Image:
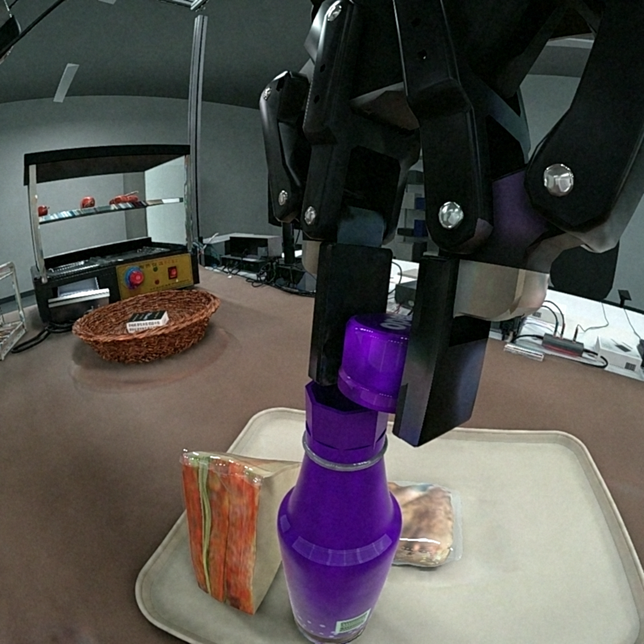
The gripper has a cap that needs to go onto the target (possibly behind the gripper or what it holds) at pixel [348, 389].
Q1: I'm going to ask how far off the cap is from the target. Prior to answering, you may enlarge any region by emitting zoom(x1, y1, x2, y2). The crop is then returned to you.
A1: zoom(230, 230, 540, 540)
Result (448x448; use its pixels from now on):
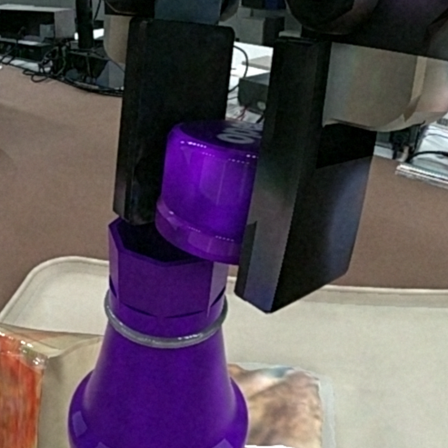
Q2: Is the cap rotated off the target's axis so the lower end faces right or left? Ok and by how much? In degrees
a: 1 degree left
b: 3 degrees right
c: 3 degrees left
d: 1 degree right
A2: c
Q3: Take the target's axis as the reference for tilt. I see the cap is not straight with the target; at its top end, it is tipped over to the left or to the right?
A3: It is tipped to the right.
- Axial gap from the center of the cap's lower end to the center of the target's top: 3.7 mm
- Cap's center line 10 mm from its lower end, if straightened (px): [241, 178]
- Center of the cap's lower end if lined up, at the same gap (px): [171, 213]
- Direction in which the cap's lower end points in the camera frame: [-0.09, 0.97, 0.22]
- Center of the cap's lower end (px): [235, 228]
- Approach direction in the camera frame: [0.00, 0.94, 0.35]
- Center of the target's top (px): [170, 230]
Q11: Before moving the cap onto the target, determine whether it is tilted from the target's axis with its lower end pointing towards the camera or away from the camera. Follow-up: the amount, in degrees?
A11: 8 degrees towards
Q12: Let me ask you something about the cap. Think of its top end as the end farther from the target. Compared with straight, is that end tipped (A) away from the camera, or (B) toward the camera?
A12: A
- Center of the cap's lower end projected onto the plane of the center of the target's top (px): [233, 245]
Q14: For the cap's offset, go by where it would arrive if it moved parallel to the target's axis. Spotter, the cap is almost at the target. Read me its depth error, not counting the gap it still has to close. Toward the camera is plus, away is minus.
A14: +3.5 mm
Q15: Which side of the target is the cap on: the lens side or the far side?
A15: the lens side
